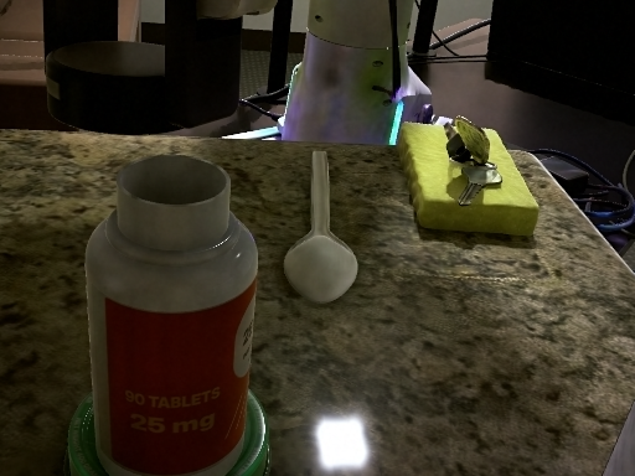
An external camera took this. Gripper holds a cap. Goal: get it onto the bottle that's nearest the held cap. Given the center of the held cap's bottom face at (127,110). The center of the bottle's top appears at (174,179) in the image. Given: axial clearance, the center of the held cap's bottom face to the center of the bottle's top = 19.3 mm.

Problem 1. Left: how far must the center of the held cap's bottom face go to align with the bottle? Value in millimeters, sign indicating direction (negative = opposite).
-13

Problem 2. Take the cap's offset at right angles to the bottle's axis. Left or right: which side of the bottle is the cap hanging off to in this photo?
left

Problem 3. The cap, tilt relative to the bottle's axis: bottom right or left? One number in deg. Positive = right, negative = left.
-1

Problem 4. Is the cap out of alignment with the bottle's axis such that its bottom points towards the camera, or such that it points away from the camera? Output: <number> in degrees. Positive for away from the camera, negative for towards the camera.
-5

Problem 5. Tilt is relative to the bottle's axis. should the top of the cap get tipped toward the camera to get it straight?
yes
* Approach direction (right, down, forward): [-0.11, 0.85, 0.52]
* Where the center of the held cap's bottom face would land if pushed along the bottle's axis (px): (128,175)
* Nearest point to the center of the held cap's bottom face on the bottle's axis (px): (175,115)
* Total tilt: 5°
